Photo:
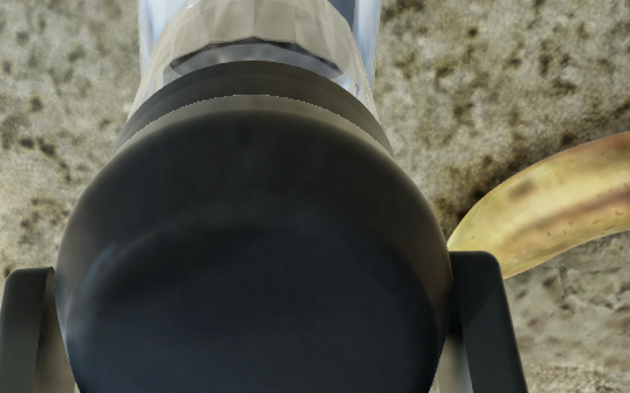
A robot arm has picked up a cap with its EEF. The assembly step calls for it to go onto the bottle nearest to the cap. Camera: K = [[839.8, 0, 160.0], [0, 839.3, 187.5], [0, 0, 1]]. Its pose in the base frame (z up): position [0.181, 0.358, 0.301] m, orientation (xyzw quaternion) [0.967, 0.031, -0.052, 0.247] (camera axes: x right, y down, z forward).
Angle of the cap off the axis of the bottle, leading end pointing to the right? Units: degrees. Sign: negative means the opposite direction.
-1
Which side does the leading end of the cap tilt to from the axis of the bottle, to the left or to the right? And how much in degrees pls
1 degree left
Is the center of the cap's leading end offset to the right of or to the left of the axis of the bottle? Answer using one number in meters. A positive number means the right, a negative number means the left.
0.0003
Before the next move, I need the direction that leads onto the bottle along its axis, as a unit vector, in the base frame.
[0.00, 0.00, -1.00]
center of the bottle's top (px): (249, 164)
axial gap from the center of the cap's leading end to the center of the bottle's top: 0.0066 m
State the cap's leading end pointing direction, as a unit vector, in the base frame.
[-0.02, -0.02, -1.00]
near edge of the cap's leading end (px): (257, 59)
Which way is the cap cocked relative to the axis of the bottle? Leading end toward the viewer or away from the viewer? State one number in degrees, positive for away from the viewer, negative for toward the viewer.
1
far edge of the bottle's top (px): (244, 270)
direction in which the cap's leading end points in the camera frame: [0.10, -0.46, 0.88]
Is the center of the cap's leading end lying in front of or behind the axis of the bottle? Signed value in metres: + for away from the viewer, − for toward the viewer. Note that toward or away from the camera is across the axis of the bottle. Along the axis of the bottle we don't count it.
0.0029
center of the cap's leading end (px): (250, 198)
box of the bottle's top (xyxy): [124, 43, 378, 270]
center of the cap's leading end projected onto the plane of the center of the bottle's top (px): (251, 179)
